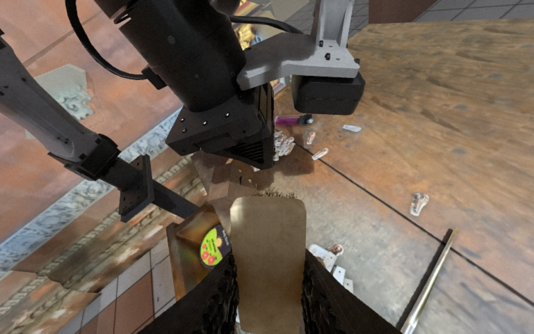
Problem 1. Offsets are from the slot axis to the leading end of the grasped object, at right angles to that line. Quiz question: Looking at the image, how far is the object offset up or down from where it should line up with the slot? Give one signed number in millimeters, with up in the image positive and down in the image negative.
+8 mm

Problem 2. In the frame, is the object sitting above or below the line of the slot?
Above

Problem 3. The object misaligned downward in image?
No
